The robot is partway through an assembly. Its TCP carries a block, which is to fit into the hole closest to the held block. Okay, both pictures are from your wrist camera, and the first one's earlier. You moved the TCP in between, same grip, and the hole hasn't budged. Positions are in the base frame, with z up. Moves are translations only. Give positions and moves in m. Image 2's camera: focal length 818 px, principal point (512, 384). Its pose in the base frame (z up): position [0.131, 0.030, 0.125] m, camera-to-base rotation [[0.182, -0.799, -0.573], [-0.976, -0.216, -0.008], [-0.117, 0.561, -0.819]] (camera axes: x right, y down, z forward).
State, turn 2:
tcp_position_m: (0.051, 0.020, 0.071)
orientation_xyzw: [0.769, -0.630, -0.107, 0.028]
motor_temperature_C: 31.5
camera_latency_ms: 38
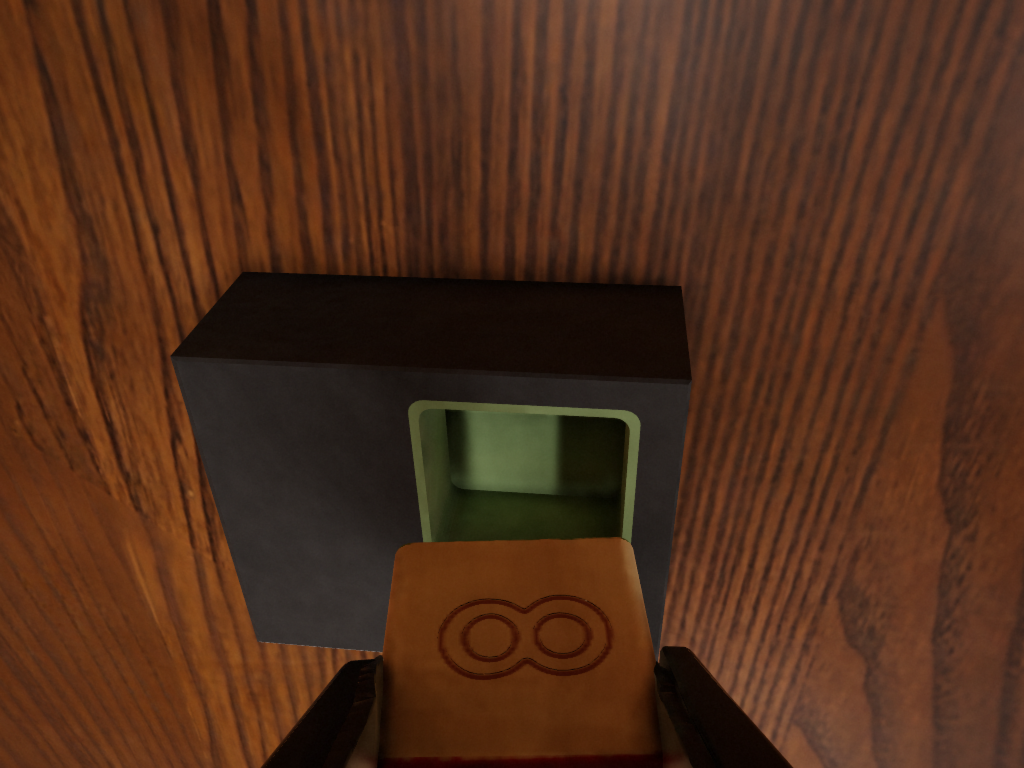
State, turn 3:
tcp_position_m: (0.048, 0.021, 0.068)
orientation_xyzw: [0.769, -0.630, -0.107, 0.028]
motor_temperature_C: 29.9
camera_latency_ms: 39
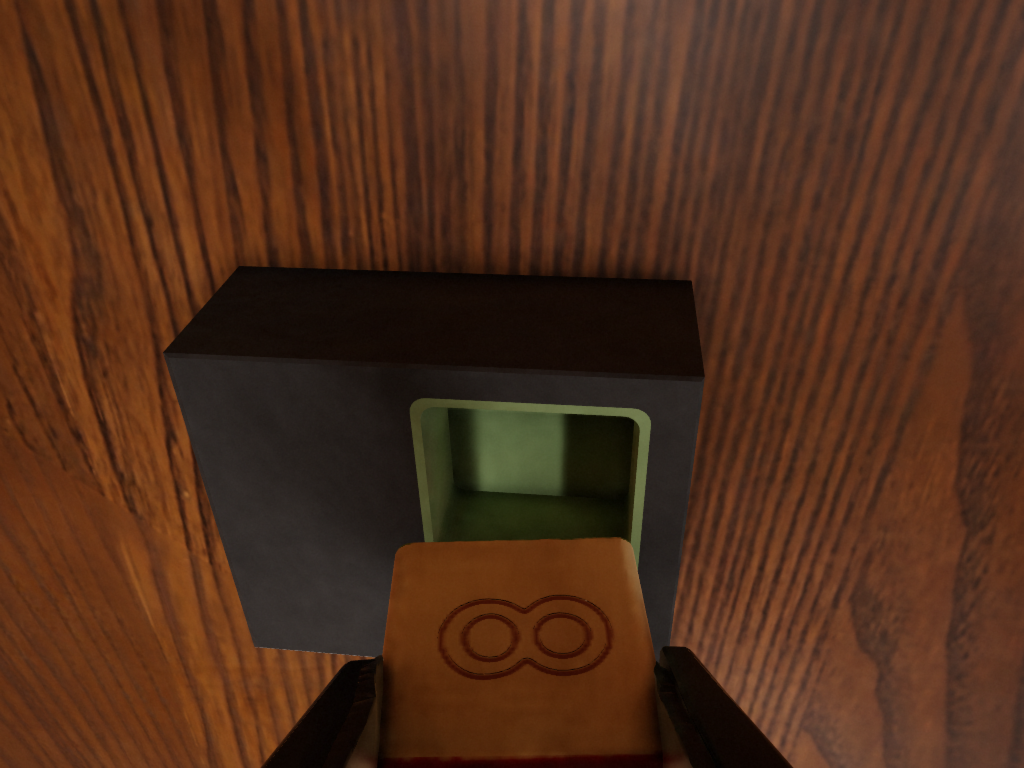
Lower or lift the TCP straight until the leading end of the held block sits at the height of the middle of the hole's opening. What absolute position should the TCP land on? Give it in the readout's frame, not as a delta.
(0.048, 0.021, 0.046)
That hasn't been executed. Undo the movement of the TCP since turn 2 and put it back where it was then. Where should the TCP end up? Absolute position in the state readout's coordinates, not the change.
(0.051, 0.020, 0.071)
